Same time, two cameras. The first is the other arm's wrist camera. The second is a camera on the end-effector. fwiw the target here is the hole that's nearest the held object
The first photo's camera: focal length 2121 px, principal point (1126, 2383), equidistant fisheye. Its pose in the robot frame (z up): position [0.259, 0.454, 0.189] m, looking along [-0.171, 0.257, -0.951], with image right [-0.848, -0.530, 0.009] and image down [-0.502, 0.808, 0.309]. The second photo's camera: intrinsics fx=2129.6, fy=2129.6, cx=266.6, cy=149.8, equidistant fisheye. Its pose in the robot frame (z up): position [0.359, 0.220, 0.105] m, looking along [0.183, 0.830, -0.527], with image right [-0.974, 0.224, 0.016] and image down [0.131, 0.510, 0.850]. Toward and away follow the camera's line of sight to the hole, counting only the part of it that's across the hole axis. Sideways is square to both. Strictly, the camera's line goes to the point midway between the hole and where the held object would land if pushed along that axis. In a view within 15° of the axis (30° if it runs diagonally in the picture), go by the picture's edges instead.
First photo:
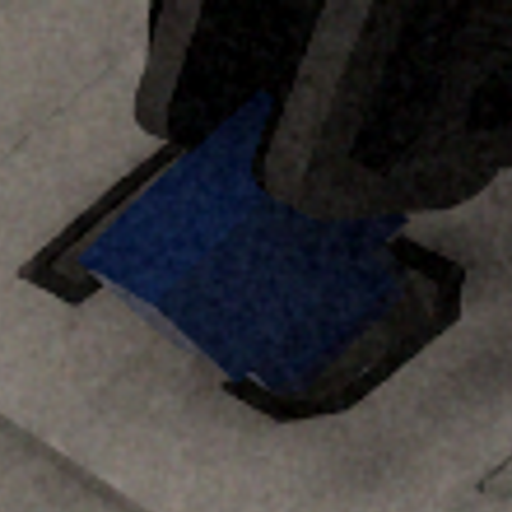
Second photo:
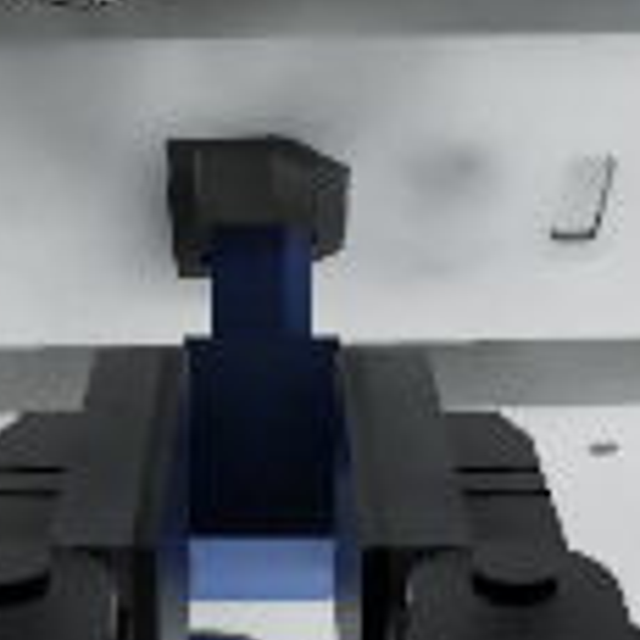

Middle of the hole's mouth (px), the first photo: (354, 335)
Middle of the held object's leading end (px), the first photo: (330, 326)
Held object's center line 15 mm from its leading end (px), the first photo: (262, 254)
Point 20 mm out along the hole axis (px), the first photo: (286, 223)
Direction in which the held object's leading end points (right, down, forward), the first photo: [0.08, -0.38, 0.92]
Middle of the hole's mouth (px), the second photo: (257, 211)
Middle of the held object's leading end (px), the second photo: (261, 262)
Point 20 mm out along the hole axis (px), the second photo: (260, 429)
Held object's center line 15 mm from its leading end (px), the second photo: (261, 434)
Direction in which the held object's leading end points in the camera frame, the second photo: [0.00, -0.90, 0.43]
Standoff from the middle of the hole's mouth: 4.0 mm
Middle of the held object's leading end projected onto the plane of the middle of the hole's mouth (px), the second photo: (260, 221)
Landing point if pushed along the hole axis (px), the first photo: (343, 347)
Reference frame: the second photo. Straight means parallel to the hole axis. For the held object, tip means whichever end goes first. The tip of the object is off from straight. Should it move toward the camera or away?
away
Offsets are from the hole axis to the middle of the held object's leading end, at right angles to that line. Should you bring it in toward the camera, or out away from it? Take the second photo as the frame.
In toward the camera
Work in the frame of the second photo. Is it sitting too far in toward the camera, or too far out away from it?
Too far out away from it
